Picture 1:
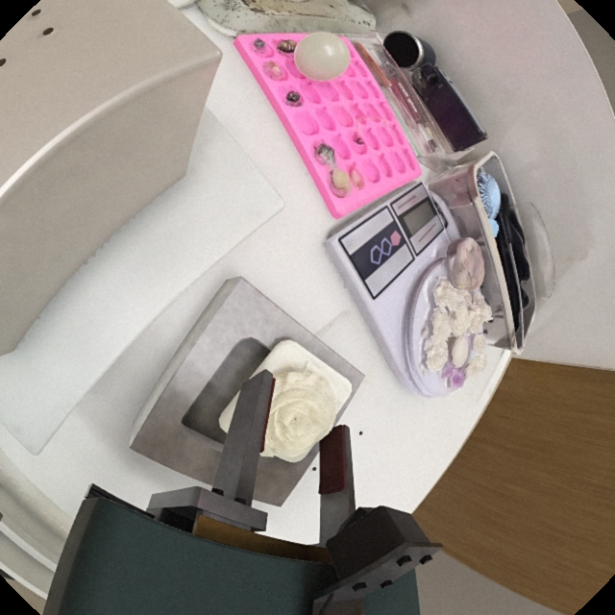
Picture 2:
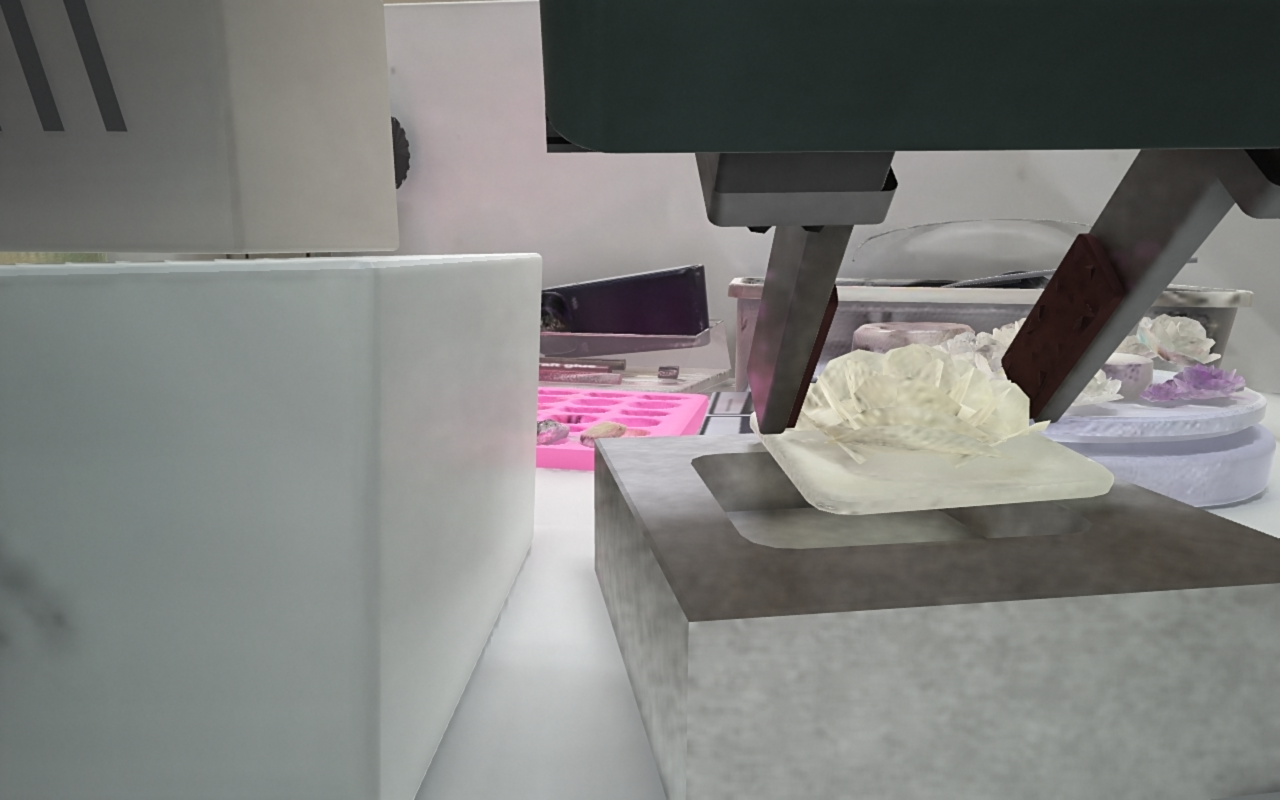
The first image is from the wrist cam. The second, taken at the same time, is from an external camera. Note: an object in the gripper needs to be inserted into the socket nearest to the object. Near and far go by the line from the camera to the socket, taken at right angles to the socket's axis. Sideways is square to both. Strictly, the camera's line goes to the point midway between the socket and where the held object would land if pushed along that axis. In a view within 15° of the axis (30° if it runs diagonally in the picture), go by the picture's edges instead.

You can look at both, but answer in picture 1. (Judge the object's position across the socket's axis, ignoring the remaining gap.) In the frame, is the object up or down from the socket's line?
It's up from the line in the frame.

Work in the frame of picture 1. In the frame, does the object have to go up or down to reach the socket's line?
It has to go down in the frame.

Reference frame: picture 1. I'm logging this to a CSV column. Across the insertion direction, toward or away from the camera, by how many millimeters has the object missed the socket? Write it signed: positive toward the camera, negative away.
-12.9

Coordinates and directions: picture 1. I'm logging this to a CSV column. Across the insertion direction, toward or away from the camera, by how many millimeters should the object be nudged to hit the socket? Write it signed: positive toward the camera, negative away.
12.9

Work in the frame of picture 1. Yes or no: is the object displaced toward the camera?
No

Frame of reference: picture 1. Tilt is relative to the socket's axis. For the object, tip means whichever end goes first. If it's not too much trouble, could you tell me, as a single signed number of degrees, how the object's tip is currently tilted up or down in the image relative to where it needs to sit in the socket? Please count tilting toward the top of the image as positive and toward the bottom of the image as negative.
+5°

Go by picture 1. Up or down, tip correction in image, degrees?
Down 5°
